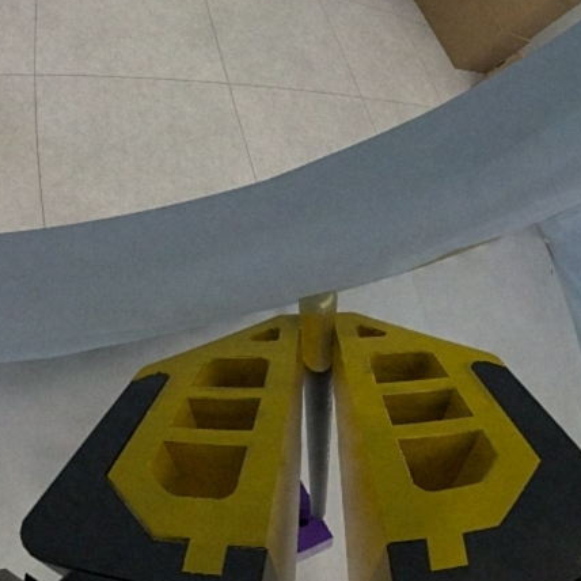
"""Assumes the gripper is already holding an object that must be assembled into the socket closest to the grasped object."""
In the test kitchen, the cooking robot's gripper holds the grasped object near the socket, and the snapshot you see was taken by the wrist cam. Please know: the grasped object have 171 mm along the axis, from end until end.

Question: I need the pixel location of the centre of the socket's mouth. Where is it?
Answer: (301,517)
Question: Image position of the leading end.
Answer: (318,513)
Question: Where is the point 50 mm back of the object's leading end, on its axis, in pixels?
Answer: (318,486)
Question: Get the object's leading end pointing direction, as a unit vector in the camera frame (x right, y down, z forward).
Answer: [0.06, 0.79, 0.61]
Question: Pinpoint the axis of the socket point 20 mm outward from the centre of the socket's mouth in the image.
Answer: (299,509)
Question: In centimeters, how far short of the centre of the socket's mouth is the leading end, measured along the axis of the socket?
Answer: Unclear from nearly end-on: probably 0.00 to 1.70 cm. A side view would help.
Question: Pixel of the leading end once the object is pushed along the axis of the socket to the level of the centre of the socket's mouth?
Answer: (318,514)
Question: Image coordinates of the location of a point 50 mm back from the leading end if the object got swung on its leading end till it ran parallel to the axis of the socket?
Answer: (317,489)
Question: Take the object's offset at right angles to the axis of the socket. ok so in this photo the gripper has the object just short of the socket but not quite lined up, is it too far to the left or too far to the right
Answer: too far to the right
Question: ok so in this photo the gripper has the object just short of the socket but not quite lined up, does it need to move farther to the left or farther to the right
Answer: farther to the left
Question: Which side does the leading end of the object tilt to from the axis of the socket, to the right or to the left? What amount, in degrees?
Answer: left, 1°
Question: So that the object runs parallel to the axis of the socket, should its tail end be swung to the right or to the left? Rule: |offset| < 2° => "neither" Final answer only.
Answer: neither
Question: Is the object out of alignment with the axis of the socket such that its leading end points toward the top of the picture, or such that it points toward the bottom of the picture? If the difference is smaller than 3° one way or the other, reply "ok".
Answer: ok
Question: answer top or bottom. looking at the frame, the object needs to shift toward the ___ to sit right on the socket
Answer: bottom
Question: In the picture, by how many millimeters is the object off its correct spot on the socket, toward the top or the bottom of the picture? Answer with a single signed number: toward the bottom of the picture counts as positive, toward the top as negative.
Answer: -1.2 mm
